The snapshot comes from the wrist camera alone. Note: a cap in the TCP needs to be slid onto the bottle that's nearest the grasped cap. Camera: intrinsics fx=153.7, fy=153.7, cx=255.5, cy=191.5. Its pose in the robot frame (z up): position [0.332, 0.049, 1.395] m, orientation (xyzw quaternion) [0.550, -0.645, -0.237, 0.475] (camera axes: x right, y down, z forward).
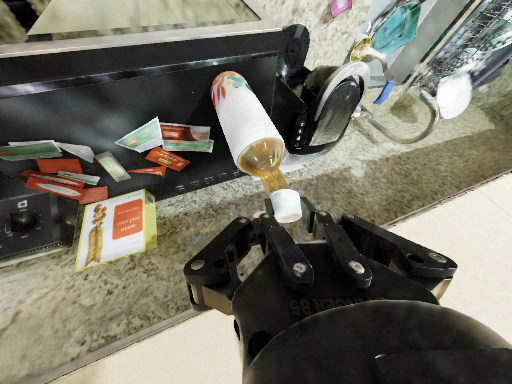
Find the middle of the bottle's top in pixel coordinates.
(278, 190)
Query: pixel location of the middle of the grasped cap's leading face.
(284, 196)
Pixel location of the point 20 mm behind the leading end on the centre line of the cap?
(285, 213)
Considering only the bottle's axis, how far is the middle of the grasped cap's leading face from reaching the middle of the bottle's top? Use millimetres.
8.7 mm
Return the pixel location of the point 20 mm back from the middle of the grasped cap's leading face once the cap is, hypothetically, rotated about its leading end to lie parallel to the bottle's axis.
(292, 212)
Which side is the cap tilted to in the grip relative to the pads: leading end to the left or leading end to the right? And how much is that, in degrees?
Right, 3 deg
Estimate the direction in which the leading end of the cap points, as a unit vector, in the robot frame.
[-0.04, -0.38, -0.93]
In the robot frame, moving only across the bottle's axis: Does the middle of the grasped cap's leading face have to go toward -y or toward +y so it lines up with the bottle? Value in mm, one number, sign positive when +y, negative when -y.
3.3
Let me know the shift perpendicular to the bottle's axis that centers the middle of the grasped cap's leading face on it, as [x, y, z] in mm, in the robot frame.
[1.5, 3.3, 0.0]
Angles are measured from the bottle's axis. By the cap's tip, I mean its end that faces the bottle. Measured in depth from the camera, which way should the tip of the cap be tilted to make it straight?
Toward the camera
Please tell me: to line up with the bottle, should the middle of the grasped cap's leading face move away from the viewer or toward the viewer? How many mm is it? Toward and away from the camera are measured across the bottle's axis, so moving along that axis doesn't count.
Hard to tell from this view: probably between 6.0 mm toward and 6.0 mm away. A closer look or another angle would help.
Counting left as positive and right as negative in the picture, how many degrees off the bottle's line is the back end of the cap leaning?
19°
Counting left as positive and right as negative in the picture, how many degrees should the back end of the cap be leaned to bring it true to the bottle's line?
-19°
